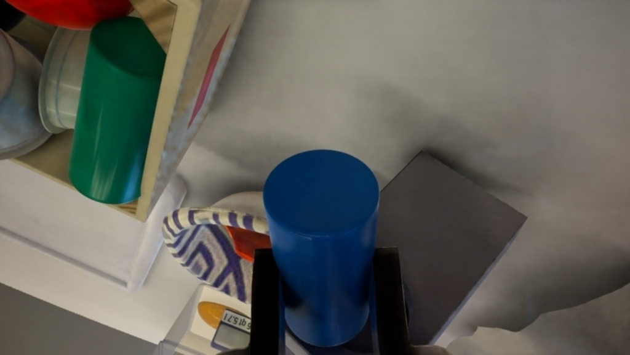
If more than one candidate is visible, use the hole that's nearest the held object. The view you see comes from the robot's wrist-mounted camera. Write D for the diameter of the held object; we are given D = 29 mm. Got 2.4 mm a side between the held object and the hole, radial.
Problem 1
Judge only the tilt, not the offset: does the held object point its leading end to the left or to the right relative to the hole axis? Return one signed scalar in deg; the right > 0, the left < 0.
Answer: -0.9
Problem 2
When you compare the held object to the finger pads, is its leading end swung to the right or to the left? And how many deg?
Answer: 1.2° right
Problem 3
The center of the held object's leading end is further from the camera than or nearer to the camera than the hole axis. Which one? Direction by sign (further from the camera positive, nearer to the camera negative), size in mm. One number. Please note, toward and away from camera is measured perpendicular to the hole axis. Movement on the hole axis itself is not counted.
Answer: -3.0
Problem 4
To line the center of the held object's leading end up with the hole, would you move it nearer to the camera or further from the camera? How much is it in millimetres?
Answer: 3.0 mm further
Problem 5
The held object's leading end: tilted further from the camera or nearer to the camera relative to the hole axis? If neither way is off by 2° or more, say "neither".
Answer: nearer
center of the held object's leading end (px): [326, 306]
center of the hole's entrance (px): [364, 303]
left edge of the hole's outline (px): [316, 303]
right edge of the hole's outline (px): [412, 303]
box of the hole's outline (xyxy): [316, 259, 412, 352]
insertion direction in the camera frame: [0.06, 0.56, 0.82]
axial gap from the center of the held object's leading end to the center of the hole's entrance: 5.7 mm
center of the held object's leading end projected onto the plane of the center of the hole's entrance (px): [326, 311]
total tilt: 8.9°
